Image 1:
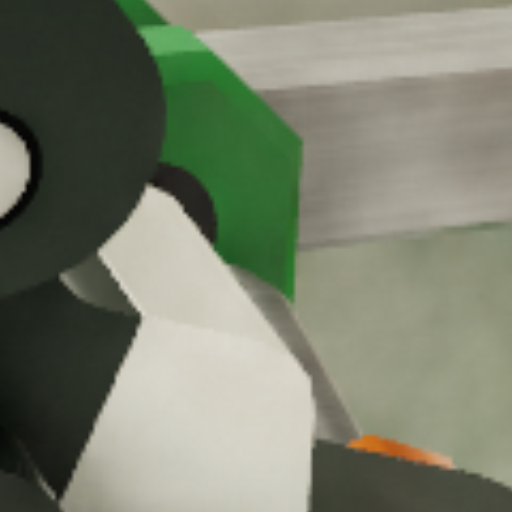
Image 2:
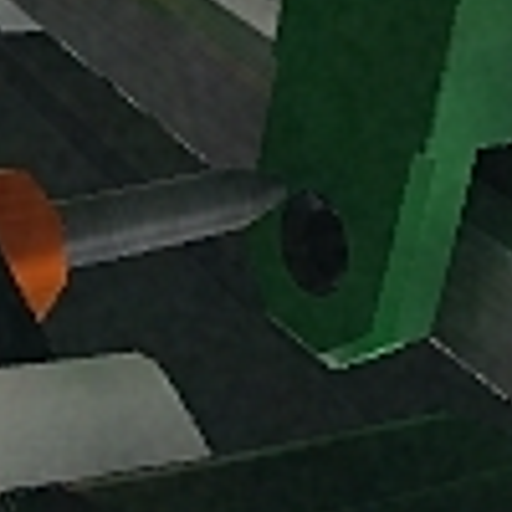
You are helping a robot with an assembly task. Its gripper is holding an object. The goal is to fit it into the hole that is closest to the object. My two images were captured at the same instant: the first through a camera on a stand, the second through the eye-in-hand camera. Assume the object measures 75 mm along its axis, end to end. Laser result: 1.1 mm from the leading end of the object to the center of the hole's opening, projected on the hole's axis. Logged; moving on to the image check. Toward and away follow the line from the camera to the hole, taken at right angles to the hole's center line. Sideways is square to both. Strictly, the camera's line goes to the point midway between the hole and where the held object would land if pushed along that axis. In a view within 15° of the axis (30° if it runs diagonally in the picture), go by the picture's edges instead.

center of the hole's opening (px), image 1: (143, 238)
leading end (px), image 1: (227, 282)
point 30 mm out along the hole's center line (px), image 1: (332, 427)
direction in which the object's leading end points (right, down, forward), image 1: [-0.26, -0.57, 0.78]
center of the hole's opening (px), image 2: (313, 243)
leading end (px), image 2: (275, 188)
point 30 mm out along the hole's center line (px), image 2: (48, 294)
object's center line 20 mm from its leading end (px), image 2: (127, 221)
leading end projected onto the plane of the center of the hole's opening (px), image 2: (284, 186)
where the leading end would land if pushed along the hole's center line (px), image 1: (220, 276)
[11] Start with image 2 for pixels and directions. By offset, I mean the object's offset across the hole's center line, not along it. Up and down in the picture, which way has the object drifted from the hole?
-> Up
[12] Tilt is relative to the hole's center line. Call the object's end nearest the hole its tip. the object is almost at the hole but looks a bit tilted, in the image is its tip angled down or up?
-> its tip is angled up.
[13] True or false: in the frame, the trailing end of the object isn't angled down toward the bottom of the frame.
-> False
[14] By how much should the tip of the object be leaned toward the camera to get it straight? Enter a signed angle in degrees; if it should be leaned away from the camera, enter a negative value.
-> 9°
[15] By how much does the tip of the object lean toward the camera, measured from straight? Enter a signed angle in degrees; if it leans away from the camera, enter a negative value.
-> -9°
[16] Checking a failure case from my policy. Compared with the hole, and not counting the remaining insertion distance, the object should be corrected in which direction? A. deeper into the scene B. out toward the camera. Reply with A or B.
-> B
